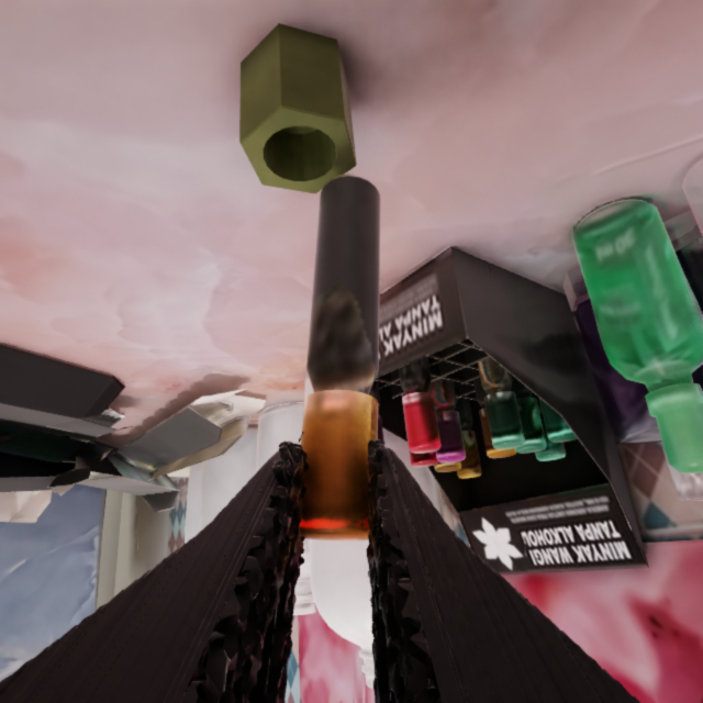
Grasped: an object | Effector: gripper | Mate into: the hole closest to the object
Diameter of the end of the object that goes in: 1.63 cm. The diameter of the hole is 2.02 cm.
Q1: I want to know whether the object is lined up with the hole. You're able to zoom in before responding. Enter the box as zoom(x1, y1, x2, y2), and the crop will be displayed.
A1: zoom(120, 30, 500, 410)
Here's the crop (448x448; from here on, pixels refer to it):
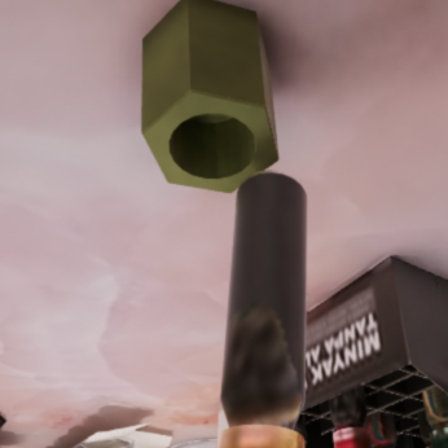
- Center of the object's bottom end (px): (272, 194)
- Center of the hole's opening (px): (213, 148)
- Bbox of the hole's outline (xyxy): [169, 113, 256, 178]
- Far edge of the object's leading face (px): (272, 218)
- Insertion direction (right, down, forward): [-0.08, -0.92, 0.39]
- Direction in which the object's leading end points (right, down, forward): [0.04, -0.91, 0.42]
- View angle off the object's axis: 48°

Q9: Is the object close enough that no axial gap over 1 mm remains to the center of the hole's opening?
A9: No
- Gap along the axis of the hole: 12.8 mm
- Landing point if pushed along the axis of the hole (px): (268, 151)

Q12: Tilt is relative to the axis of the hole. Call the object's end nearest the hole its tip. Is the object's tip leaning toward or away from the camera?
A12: It's leaning away from the camera.

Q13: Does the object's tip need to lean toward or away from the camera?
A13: It needs to lean toward the camera.

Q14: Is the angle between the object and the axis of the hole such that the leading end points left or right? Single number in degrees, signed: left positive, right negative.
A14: -7

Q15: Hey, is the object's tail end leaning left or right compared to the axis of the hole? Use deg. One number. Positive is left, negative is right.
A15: 7

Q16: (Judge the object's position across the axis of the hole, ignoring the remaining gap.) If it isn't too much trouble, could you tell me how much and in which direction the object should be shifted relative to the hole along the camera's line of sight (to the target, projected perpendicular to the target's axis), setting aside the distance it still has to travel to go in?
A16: 2.1 mm toward the camera
